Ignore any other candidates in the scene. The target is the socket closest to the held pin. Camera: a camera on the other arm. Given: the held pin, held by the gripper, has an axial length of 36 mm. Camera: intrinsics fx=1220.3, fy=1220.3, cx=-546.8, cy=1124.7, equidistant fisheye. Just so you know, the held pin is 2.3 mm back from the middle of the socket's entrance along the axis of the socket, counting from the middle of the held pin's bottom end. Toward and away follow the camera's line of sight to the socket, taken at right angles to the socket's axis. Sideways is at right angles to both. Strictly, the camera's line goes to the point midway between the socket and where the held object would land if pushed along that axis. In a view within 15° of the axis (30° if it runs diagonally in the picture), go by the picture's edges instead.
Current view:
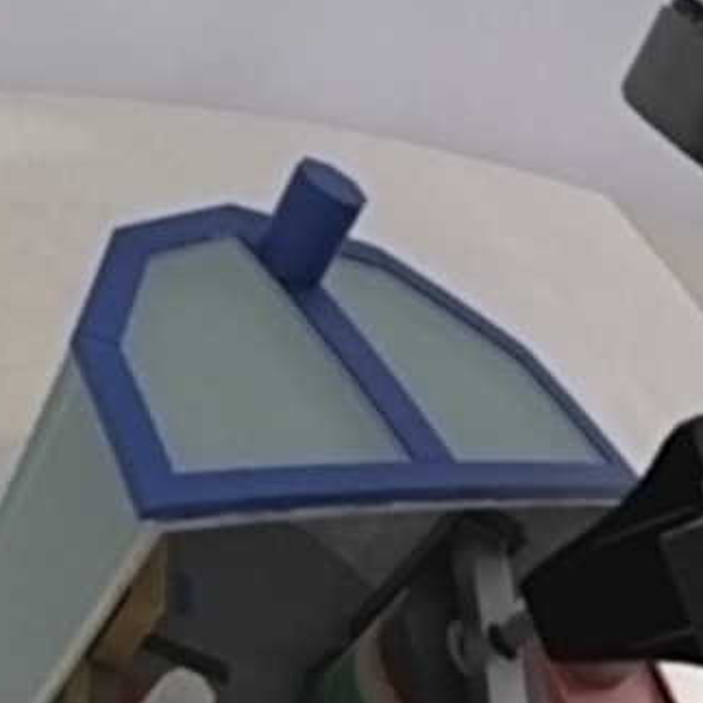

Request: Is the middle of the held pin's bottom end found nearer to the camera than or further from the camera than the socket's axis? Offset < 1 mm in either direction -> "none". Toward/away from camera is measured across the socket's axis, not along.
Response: none
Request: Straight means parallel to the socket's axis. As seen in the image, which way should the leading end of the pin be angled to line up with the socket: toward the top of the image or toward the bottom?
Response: bottom
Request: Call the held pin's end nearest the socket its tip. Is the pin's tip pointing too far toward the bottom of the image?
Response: No
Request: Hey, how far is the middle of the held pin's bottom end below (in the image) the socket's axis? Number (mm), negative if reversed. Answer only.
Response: 0.2
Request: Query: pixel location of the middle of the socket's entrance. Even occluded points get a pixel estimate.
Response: [502, 641]
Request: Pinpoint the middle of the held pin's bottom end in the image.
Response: [507, 637]
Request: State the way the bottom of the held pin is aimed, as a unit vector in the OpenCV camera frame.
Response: [-0.03, 0.11, 0.99]
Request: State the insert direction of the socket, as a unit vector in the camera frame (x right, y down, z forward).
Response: [0.07, 0.21, 0.98]
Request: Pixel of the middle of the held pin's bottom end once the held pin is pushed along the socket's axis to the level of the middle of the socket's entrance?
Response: [502, 642]
